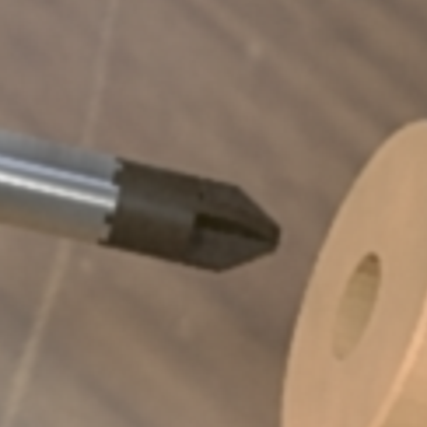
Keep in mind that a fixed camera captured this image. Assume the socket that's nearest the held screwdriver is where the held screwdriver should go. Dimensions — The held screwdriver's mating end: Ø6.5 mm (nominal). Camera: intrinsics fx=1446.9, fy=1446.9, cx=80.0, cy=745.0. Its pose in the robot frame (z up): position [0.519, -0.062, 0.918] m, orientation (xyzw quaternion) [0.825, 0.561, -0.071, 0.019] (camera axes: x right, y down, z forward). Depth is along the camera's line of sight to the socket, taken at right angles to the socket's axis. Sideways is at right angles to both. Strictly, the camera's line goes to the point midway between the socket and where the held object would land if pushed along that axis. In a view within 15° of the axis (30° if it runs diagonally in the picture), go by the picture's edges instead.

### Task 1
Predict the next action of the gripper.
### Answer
Swing the held screwdriver's tail end 4° toward the top of the picture and 5° nearer to the camera, pivoting on its leading end. Move the held screwdriver 2.9 mm toward the bottom of the picture and 5.6 mm nearer to the camera. Then slide it straight in.
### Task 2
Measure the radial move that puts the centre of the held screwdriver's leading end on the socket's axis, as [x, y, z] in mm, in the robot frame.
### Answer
[4.8, -1.4, 3.8]
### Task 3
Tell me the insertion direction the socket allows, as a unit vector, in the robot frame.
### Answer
[0.52, 0.77, -0.37]
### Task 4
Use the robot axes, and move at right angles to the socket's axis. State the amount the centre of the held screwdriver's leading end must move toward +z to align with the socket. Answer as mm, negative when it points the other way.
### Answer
+3.8
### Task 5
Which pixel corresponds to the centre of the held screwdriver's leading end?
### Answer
[277, 240]
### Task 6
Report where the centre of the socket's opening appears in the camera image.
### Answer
[355, 306]
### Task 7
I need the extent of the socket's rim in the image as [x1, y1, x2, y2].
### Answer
[331, 252, 380, 360]
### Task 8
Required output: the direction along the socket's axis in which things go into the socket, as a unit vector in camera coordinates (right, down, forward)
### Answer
[0.95, 0.21, 0.23]
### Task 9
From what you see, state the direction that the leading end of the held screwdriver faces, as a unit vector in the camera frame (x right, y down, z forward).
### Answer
[0.98, 0.18, 0.11]
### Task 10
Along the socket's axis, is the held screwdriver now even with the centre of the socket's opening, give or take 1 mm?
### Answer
No
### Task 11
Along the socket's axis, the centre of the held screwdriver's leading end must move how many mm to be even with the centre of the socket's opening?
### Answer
6.0 mm
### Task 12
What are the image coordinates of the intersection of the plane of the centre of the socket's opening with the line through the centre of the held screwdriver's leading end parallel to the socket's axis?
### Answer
[346, 262]
